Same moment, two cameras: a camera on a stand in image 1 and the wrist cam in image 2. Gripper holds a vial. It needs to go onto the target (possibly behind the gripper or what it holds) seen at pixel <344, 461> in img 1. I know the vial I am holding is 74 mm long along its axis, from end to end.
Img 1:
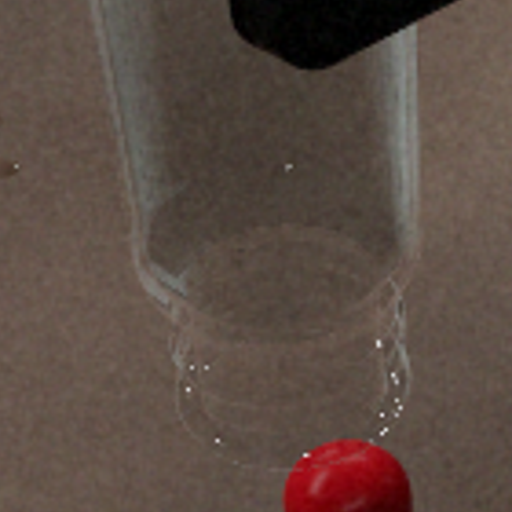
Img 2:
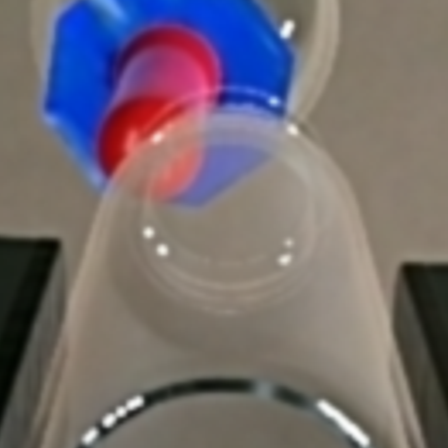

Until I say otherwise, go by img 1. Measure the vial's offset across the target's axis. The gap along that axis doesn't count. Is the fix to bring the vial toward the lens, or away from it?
Toward the lens, 8.9 mm.

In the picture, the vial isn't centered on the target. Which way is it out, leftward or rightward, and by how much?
Leftward, 4.3 mm

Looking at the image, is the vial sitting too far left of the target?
Yes

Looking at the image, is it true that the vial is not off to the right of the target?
Yes
